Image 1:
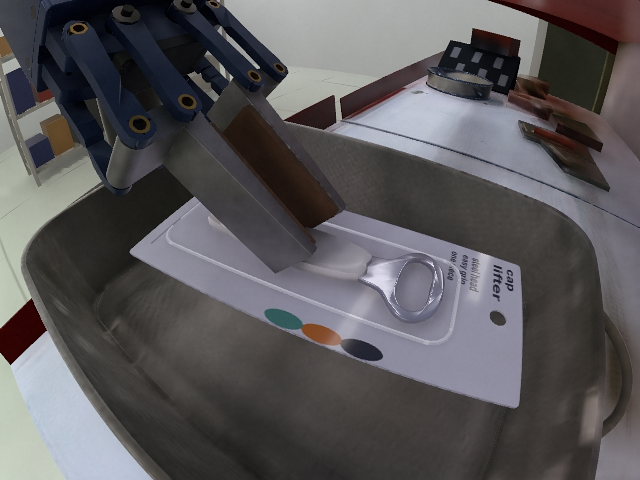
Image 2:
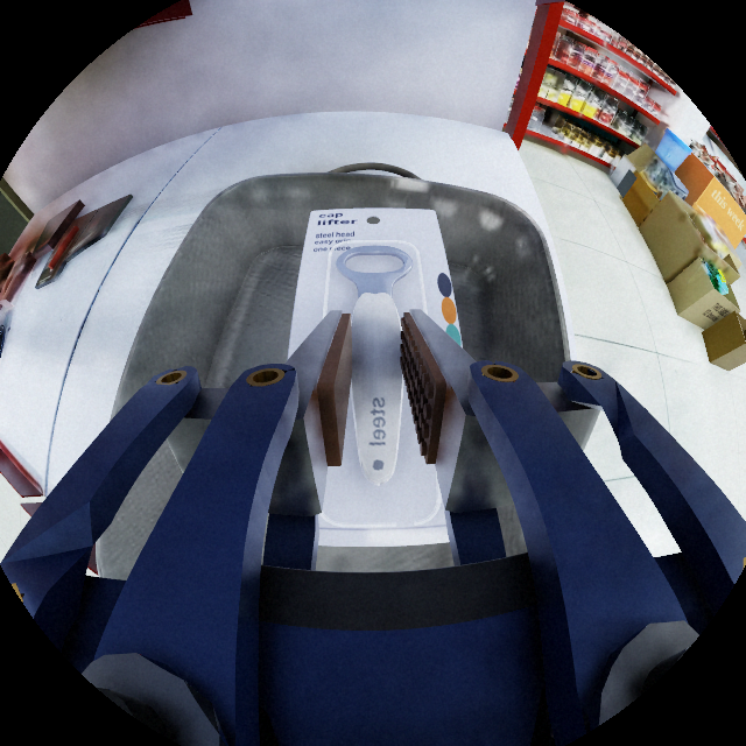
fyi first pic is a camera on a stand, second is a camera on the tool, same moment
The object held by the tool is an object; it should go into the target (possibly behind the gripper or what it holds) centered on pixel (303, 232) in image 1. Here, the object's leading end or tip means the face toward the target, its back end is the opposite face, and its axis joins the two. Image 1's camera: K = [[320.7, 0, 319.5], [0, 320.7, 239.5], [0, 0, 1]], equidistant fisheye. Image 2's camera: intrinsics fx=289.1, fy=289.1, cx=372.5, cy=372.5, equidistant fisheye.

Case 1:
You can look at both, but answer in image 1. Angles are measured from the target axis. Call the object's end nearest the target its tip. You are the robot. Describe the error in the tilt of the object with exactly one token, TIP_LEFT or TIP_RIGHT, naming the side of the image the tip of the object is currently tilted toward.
TIP_LEFT
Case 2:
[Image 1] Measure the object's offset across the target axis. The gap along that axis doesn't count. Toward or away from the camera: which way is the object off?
Toward the camera
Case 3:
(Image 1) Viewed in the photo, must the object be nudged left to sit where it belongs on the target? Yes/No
Yes
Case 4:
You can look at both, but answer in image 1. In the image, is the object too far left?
No
